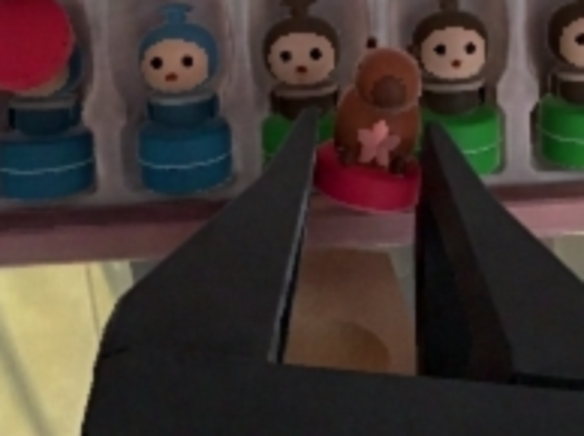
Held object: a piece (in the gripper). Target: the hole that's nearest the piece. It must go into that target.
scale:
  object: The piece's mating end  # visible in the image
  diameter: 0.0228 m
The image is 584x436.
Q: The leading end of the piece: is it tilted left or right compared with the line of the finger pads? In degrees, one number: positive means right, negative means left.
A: -4
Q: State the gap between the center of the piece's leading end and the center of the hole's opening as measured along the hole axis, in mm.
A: 35.8 mm
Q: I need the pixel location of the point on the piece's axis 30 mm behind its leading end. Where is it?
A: (392, 47)
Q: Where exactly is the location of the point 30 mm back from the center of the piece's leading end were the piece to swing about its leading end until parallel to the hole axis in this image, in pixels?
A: (382, 45)
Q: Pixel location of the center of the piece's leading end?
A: (363, 187)
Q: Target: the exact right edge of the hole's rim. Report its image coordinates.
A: (390, 360)
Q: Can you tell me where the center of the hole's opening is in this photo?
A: (327, 351)
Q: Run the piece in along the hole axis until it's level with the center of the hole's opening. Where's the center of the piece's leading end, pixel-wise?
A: (342, 347)
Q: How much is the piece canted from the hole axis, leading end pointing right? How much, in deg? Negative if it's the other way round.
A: -4
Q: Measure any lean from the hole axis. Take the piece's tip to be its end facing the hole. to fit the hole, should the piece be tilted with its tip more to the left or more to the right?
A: right
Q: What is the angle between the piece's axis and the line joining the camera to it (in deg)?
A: 67 deg
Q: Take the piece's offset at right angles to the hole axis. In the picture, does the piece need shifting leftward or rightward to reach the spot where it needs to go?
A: It needs shifting leftward.
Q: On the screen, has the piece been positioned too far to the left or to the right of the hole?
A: It has been positioned too far to the right.
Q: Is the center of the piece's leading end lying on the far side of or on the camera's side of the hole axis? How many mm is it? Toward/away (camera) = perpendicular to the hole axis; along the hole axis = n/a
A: Far side, 2.3 mm
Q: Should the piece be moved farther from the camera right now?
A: No
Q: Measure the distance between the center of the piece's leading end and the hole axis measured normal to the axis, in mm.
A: 3.8 mm
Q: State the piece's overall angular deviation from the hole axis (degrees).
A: 4 deg
